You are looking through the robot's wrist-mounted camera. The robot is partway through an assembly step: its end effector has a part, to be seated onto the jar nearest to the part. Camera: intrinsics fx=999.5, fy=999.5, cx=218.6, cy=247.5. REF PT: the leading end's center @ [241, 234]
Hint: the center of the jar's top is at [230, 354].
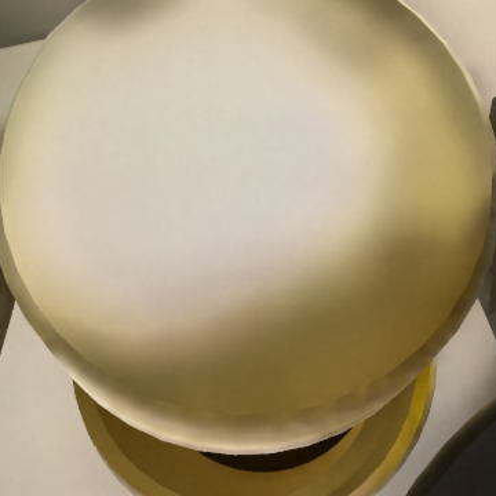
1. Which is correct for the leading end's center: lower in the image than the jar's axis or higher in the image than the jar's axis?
higher
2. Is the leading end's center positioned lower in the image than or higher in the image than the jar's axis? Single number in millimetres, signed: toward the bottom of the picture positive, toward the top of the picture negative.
-8.7
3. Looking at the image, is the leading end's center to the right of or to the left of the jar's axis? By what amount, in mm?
1.7 mm right
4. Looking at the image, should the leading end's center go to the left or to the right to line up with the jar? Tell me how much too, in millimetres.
1.7 mm left
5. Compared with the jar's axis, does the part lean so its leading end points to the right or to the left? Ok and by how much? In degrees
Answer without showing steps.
8 deg left
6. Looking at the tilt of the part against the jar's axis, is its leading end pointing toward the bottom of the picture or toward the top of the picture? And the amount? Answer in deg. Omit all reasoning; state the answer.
9 deg down
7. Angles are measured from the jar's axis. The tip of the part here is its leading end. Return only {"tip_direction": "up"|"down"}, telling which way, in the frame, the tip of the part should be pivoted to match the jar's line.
{"tip_direction": "up"}
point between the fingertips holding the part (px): [240, 199]
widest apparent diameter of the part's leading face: 434 px
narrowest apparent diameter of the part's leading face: 415 px
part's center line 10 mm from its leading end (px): [243, 190]
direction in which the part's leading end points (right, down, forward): [0.01, 0.27, 0.96]
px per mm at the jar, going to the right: 12.5
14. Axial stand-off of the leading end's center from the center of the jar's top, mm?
Hard to tell when looking along the axis: about 0 to 10 mm. A side view would help.
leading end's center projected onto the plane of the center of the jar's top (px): [252, 245]
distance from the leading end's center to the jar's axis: 8.8 mm
